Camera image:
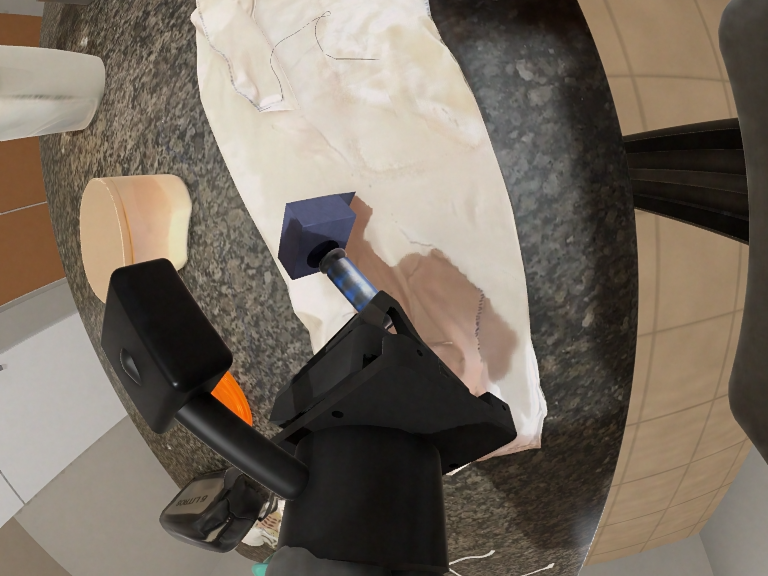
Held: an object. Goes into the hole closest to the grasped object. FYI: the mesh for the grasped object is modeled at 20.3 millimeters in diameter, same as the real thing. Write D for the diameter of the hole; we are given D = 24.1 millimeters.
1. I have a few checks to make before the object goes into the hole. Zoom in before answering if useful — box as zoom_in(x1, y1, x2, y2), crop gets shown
zoom_in(300, 230, 430, 360)
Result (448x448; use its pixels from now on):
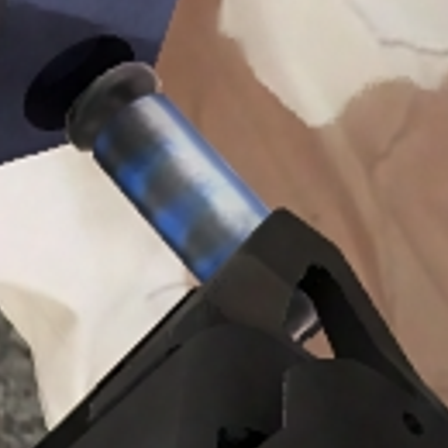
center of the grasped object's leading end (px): [105, 99]
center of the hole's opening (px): [79, 84]
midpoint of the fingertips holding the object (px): [262, 270]
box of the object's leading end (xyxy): [61, 59, 147, 137]
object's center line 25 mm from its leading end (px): [188, 194]
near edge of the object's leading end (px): [92, 80]
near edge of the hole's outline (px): [57, 54]
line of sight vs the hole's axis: 56°
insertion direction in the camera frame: [-0.58, -0.71, 0.38]
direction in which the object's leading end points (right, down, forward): [-0.66, -0.72, 0.23]
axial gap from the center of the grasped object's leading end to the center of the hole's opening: 4.8 mm
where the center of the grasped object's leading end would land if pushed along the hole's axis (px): [92, 82]
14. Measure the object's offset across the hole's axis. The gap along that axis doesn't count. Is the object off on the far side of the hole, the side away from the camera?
Yes
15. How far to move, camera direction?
2.1 mm toward the camera.
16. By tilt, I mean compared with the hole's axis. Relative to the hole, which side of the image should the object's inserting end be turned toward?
Right
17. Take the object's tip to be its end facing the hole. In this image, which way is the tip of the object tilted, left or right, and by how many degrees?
Left, 4 degrees
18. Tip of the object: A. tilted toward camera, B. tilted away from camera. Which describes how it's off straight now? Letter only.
A
